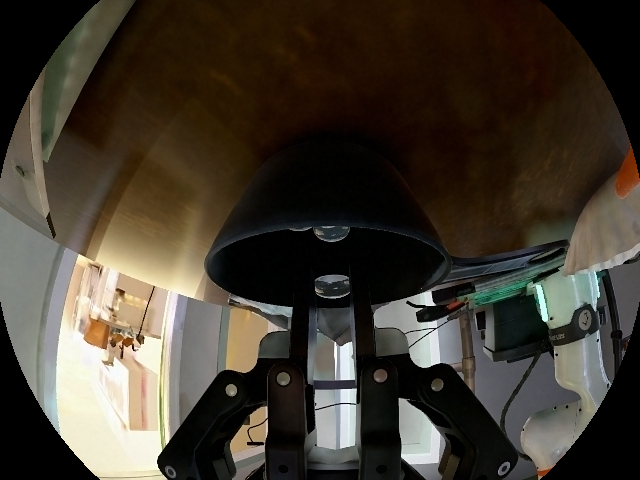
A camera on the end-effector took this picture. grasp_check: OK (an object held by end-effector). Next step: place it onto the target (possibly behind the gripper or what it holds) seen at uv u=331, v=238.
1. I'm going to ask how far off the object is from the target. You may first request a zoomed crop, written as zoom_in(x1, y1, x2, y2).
zoom_in(280, 230, 380, 330)
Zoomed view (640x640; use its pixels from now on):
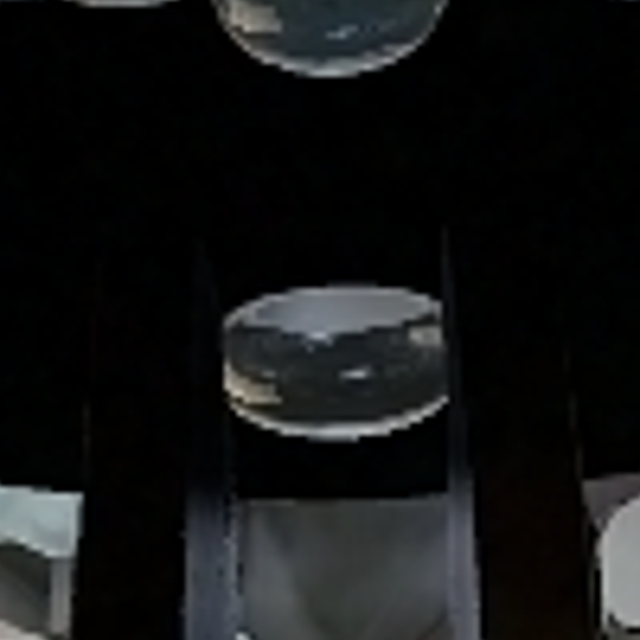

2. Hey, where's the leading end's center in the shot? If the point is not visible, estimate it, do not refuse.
x=336, y=311

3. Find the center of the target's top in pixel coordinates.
x=331, y=51

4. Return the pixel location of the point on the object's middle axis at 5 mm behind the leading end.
x=339, y=378

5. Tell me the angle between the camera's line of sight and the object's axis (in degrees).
75 degrees

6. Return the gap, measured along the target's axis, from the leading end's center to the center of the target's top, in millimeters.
21.7 mm

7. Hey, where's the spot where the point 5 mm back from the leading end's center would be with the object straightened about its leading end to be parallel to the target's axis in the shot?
x=337, y=377

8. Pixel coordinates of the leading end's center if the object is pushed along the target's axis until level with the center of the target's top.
x=331, y=50

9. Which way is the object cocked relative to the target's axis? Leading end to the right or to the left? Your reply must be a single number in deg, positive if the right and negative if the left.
-1

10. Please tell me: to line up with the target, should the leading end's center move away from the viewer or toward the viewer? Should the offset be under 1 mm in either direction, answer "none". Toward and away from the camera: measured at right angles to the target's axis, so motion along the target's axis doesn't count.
none

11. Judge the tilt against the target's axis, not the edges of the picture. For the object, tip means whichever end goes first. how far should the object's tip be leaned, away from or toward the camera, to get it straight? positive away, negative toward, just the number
+4°
